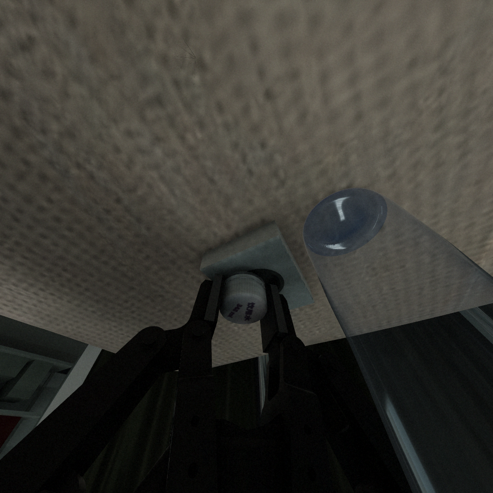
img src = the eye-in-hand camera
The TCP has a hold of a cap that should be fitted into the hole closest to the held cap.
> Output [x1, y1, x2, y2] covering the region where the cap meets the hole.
[190, 200, 310, 320]
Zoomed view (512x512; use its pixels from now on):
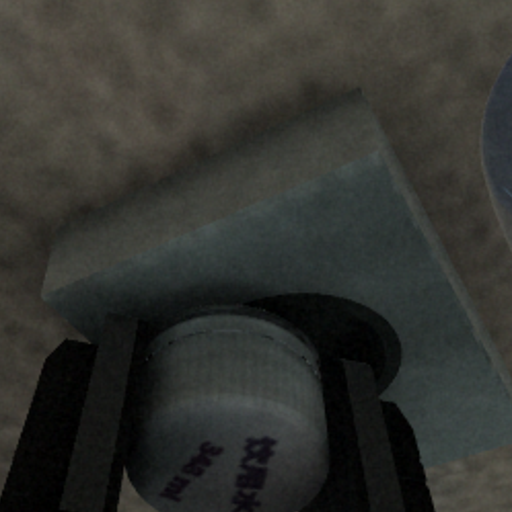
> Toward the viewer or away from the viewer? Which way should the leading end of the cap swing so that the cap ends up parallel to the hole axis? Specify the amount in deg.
Toward, 7 degrees
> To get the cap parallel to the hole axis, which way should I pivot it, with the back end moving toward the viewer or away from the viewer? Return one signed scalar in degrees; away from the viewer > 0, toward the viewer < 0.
7
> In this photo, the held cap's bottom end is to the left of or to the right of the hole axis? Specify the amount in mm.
Left, 11.9 mm
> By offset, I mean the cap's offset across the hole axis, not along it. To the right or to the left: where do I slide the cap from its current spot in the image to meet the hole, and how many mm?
To the right, 11.9 mm
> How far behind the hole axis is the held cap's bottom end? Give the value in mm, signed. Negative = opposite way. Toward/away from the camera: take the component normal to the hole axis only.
-9.1
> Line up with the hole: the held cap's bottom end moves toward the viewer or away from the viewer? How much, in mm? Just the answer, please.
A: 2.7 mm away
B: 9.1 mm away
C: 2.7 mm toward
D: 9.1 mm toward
B
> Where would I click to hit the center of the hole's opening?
[294, 365]
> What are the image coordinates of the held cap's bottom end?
[226, 374]
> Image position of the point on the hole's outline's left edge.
[203, 371]
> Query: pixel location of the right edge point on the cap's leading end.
[321, 370]
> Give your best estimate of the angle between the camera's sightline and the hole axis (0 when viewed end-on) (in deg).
53 degrees
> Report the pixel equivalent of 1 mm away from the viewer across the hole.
3.4
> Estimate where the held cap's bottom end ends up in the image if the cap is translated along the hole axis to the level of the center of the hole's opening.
[226, 338]
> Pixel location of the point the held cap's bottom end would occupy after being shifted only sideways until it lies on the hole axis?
[298, 402]
